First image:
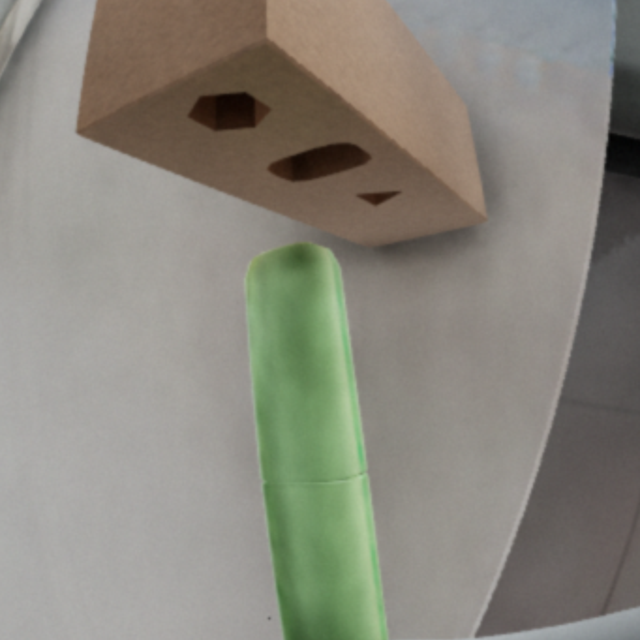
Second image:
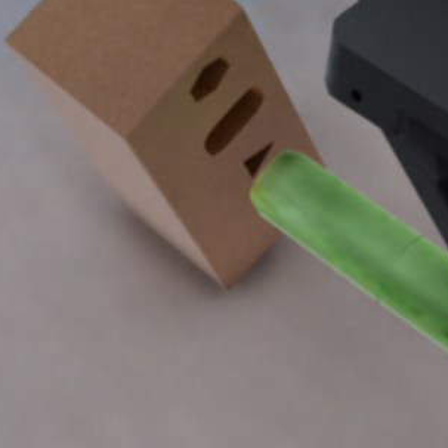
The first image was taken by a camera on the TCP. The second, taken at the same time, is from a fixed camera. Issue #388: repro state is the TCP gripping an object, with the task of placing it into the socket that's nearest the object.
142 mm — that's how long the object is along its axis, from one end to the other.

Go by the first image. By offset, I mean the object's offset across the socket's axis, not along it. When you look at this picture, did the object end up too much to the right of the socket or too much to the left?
left
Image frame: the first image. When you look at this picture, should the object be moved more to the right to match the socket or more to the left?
right
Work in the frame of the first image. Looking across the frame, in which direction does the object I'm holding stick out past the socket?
To the left.
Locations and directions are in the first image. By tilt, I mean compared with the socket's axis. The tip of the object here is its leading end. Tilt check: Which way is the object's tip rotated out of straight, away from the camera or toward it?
The tip is rotated 3° away from the camera.
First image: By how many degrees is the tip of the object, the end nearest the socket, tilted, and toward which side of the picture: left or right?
2° to the left
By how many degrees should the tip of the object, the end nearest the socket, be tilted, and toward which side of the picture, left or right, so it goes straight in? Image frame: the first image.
2° to the right
